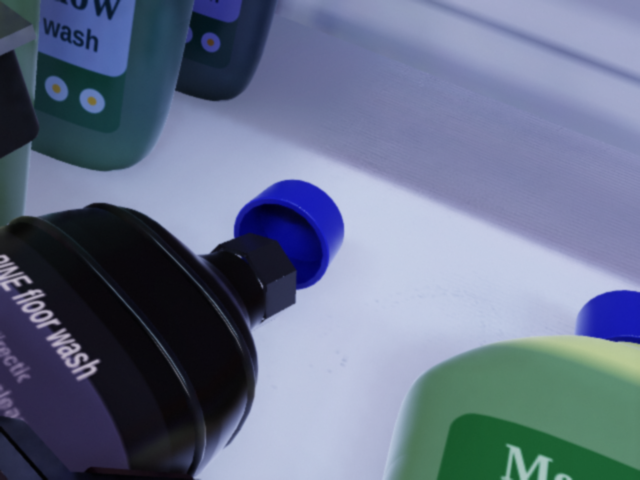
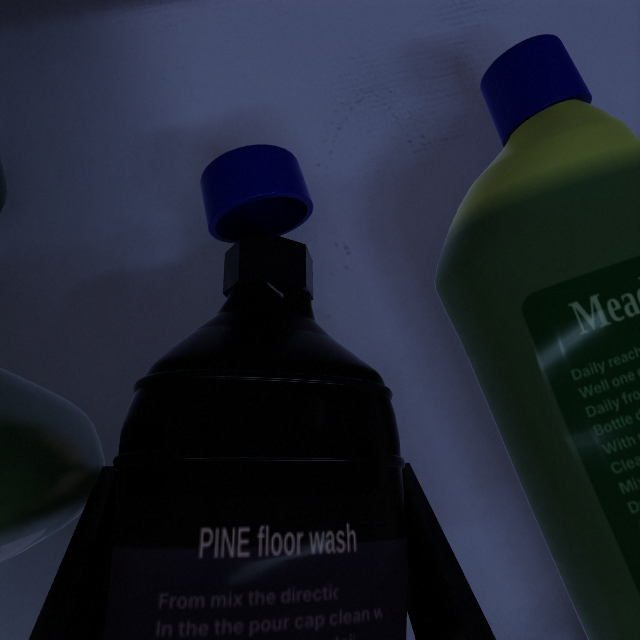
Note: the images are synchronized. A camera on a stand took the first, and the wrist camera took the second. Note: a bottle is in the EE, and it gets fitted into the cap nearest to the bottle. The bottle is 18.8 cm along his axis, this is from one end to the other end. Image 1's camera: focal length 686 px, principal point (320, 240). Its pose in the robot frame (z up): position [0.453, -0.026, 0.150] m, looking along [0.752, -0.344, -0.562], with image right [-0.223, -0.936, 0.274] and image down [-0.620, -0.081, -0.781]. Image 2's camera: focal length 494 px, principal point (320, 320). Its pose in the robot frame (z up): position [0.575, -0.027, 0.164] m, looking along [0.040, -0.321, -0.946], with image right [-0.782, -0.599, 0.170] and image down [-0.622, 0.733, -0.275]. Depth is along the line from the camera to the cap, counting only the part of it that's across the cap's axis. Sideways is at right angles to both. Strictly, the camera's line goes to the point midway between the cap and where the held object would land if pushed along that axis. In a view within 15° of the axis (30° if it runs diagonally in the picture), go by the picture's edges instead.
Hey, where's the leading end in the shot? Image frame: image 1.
(263, 275)
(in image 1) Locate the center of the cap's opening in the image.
(279, 245)
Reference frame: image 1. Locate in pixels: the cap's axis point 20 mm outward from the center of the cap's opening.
(249, 278)
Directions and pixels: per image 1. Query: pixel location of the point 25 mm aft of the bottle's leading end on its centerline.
(203, 302)
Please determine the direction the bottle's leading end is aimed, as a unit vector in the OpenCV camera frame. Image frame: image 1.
[0.59, -0.26, 0.77]
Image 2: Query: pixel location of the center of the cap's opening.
(261, 220)
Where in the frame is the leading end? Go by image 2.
(269, 256)
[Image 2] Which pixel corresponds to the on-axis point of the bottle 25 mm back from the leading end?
(267, 332)
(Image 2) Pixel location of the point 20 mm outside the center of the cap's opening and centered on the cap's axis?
(278, 281)
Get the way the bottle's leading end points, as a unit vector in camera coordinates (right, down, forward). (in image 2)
[-0.01, -0.94, 0.35]
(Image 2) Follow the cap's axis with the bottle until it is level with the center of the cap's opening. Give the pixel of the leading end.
(262, 228)
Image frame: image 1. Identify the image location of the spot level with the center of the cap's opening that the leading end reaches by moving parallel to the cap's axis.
(276, 260)
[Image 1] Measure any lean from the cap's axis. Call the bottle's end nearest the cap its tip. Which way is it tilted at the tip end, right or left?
right
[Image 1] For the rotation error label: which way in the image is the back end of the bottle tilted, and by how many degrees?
Left, 17°
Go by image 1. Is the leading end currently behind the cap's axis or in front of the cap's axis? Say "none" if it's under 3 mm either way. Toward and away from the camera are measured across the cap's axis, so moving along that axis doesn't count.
behind
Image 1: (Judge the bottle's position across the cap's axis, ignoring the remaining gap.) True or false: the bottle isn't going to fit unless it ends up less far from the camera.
True
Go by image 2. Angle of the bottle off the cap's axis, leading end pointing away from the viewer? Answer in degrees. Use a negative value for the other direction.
9
